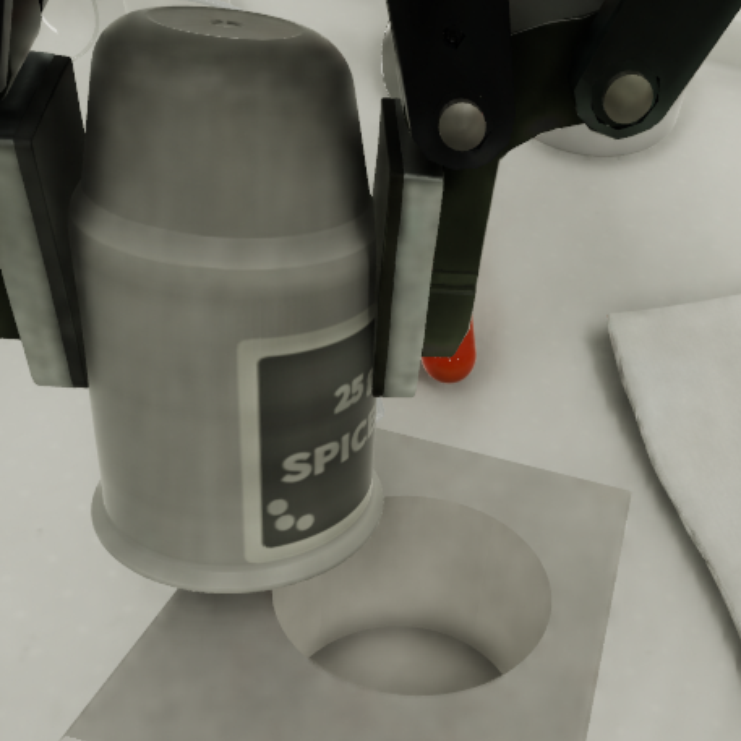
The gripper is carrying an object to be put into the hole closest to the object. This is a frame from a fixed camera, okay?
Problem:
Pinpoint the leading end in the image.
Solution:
[244, 505]

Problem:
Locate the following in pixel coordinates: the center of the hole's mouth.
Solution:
[415, 583]

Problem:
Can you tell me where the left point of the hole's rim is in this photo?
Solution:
[272, 583]

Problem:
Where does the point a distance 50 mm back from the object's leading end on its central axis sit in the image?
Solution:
[233, 206]

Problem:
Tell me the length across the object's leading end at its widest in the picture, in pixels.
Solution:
284 px

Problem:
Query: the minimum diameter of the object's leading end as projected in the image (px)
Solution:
169 px

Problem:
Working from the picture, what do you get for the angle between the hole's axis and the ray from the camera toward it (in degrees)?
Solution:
45.5°

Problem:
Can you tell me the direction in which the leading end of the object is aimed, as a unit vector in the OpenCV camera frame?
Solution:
[-0.14, 0.82, 0.56]

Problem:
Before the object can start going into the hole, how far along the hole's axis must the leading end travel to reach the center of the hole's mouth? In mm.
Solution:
13 mm

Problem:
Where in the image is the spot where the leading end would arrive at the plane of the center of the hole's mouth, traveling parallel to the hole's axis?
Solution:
[246, 566]

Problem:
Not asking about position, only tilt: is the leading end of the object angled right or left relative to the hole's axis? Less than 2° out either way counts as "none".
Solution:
none

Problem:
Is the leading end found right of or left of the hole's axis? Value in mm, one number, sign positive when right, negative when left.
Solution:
-29

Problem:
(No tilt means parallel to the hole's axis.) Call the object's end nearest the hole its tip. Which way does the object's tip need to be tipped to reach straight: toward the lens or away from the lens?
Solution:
Away from the lens, by 1.7°.

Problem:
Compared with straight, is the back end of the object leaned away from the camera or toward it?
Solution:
Away from the camera

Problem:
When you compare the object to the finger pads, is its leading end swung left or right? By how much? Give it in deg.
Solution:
Right, 0.2°

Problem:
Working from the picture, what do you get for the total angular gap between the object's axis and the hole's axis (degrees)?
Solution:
1.7°
